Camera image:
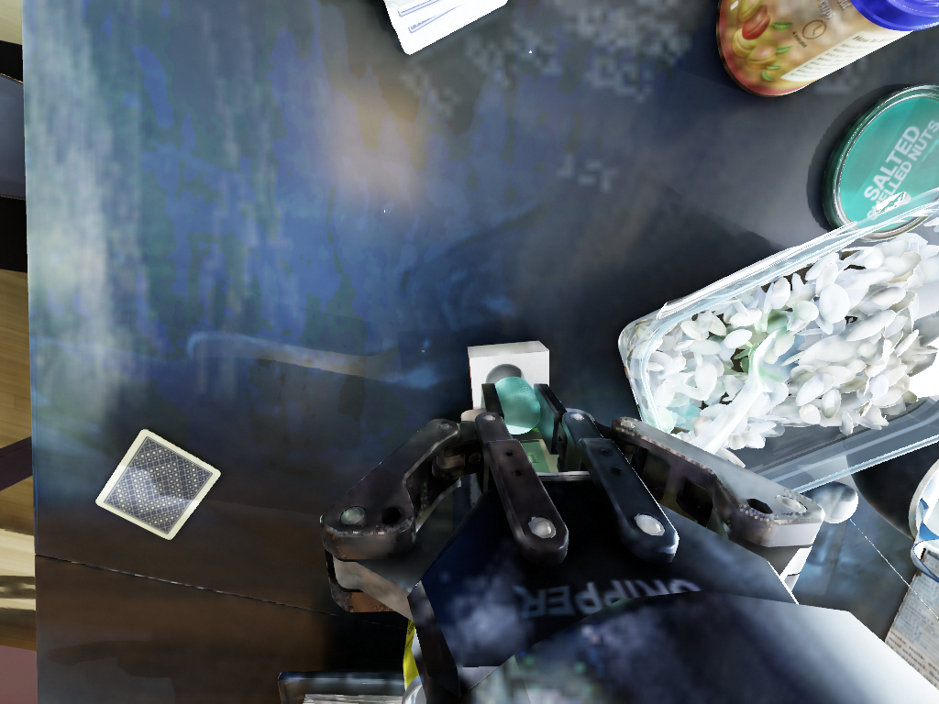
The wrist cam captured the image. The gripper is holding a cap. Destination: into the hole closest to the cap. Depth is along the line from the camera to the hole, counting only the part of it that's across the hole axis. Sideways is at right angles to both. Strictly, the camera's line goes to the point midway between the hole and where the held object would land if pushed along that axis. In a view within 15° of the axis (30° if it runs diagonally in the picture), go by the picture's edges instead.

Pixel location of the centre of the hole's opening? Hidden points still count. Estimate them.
(505, 382)
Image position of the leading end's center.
(511, 395)
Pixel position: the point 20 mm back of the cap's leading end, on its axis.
(517, 414)
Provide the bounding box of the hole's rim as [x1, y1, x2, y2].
[485, 363, 525, 401]
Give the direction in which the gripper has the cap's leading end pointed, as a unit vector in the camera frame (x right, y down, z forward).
[-0.04, -0.37, 0.93]
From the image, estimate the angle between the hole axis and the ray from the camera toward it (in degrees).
24°
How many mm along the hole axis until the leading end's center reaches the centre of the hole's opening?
23 mm
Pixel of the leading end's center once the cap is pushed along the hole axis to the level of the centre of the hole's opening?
(505, 380)
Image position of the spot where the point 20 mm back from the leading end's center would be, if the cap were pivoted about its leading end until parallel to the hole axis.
(518, 411)
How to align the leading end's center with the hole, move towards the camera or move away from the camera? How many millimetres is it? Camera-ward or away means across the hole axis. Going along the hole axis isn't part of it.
Away, 2 mm
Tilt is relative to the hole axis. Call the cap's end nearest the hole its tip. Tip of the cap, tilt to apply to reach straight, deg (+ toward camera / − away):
-5°
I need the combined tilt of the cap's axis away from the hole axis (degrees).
5°
